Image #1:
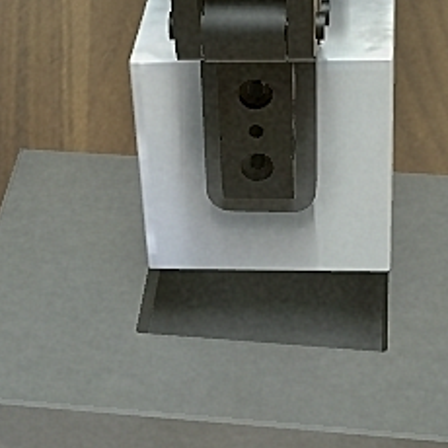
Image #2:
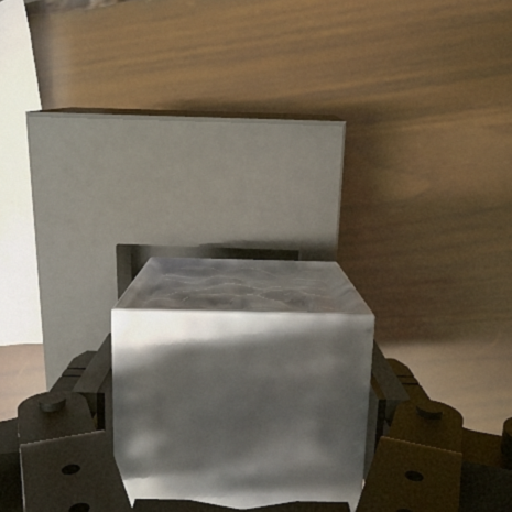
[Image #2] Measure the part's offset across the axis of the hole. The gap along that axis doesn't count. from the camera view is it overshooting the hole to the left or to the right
to the right

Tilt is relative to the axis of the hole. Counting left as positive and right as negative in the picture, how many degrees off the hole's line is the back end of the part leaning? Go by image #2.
-2°

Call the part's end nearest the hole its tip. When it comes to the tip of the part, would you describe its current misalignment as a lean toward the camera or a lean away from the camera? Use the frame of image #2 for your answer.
Away
